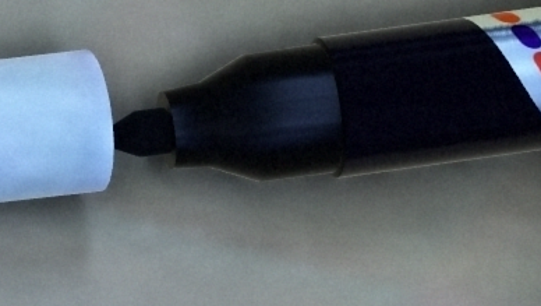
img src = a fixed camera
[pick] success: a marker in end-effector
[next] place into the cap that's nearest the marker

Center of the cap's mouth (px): (93, 120)
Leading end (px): (105, 138)
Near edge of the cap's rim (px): (111, 118)
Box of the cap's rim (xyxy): [74, 51, 113, 189]
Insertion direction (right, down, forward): [-0.94, 0.11, -0.33]
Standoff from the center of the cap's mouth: 1 mm
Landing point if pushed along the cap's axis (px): (92, 140)

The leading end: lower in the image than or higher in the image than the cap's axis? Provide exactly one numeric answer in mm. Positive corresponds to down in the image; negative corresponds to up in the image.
2

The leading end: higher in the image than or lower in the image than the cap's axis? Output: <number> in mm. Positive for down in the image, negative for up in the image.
2

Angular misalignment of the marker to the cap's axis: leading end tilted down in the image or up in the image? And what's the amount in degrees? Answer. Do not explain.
Down, 1°

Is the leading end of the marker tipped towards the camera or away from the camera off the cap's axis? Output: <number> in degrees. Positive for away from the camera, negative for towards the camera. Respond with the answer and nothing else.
4

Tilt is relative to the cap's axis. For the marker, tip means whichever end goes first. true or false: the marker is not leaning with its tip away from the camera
false
